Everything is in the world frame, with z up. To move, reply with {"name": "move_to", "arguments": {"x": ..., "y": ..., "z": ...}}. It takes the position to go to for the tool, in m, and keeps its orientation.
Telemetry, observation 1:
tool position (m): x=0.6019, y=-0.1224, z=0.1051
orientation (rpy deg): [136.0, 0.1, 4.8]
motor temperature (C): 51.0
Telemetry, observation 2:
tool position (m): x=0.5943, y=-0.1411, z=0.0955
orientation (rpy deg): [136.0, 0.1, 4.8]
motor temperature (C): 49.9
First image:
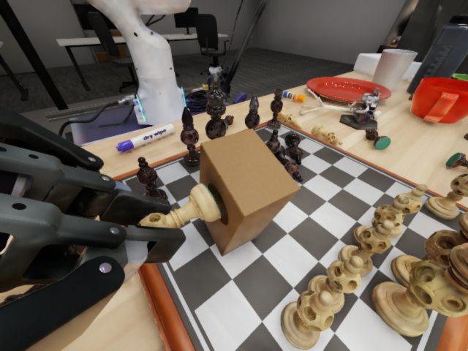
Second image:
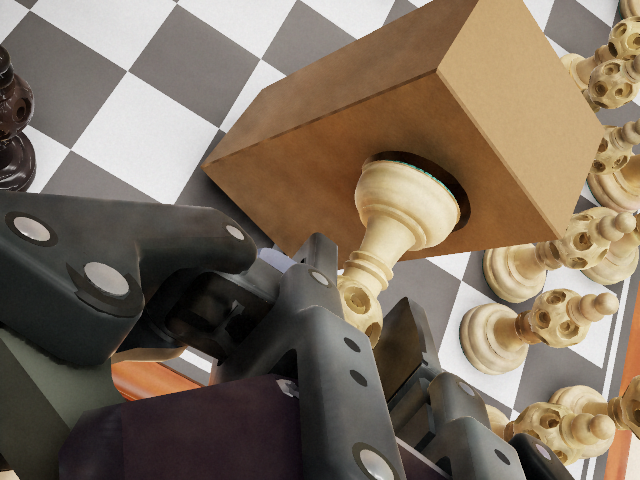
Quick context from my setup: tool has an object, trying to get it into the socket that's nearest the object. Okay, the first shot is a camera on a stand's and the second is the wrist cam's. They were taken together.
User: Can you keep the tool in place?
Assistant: {"name": "move_to", "arguments": {"x": 0.5943, "y": -0.1411, "z": 0.0955}}
